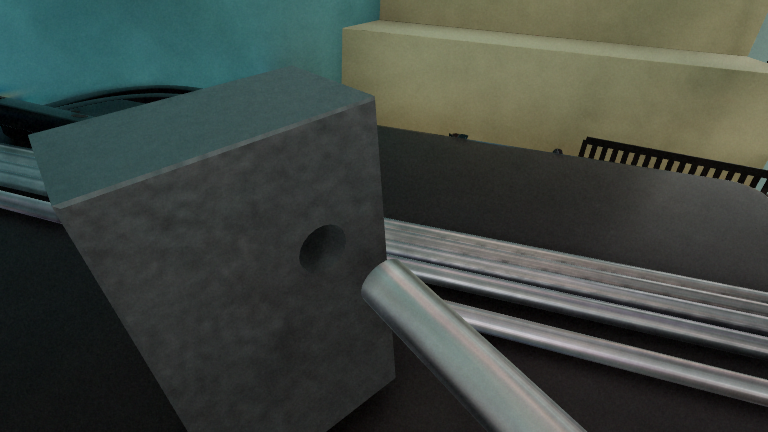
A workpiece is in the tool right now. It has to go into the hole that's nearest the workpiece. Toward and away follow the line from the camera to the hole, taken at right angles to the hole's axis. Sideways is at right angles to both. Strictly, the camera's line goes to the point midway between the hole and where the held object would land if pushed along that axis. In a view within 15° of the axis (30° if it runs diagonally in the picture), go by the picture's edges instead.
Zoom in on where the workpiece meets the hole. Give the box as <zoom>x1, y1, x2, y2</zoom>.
<zoom>210, 100, 540, 430</zoom>
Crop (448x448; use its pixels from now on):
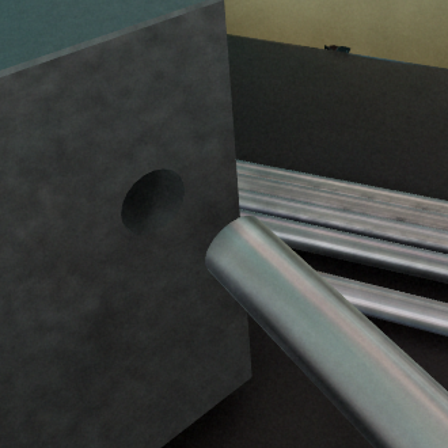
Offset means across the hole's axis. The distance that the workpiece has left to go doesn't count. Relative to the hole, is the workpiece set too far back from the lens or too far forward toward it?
Too far back from the lens, 2.6 mm.
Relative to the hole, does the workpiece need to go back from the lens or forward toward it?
Forward toward the lens, 2.6 mm.
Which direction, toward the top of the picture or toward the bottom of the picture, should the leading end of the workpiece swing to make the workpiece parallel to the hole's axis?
down
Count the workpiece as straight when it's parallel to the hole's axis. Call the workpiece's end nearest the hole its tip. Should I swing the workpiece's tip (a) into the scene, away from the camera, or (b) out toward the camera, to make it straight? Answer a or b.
a
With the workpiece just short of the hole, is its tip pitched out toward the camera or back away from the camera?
Out toward the camera
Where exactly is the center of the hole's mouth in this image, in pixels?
[154, 202]
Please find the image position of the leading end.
[233, 244]
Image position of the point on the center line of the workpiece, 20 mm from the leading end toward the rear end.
[320, 330]
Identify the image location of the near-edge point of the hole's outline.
[132, 185]
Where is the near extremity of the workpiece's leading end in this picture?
[218, 231]
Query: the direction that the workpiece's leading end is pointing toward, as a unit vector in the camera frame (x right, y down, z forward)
[-0.62, -0.53, 0.58]
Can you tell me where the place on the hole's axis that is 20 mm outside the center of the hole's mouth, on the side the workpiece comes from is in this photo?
[224, 262]
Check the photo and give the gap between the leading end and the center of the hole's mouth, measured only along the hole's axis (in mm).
17.1
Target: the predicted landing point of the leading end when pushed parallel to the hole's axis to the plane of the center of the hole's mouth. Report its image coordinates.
[173, 195]
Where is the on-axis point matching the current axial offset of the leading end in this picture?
[213, 253]
